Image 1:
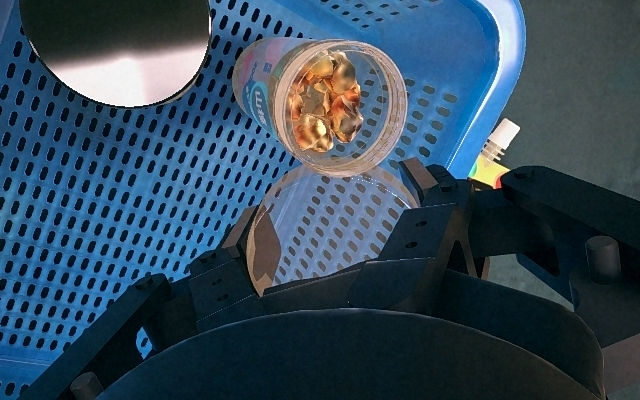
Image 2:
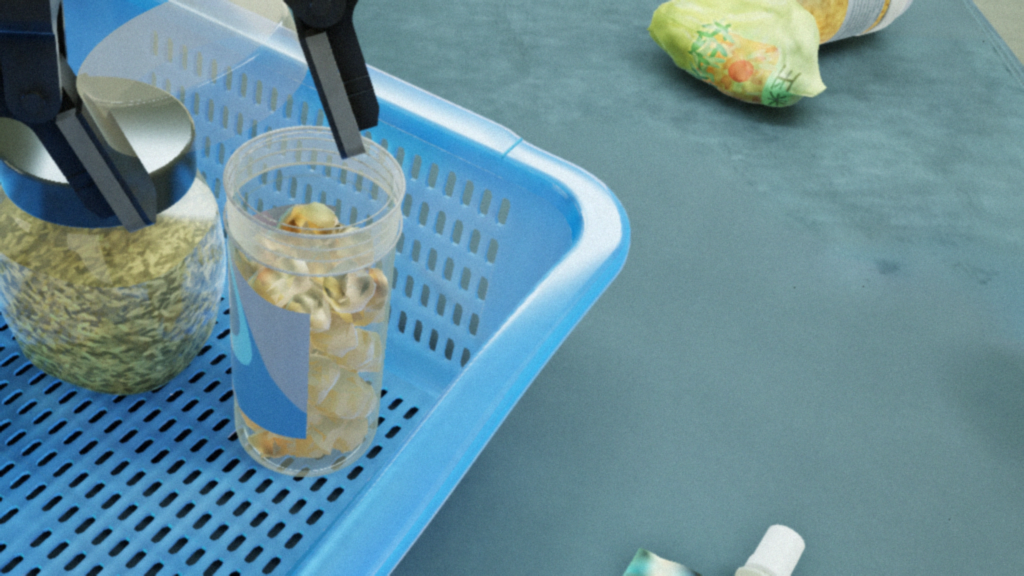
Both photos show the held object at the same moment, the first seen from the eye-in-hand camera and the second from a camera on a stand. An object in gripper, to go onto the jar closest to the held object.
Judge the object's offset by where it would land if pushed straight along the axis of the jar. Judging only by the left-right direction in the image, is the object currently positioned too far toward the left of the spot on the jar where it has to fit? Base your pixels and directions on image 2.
Yes
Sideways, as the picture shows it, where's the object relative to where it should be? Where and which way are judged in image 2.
Too far left
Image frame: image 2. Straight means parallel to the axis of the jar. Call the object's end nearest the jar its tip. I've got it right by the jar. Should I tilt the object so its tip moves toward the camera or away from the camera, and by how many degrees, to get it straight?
Tip away from the camera, 5°
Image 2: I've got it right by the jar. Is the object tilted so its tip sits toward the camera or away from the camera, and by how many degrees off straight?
Tip toward the camera, 5°
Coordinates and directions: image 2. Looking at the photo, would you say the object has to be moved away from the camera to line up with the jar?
Yes
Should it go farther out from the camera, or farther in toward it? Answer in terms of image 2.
Farther out from the camera, 26 mm.
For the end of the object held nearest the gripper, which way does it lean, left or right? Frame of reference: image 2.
left
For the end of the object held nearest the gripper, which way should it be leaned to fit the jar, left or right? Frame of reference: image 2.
right
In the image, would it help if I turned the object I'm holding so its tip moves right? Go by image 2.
No
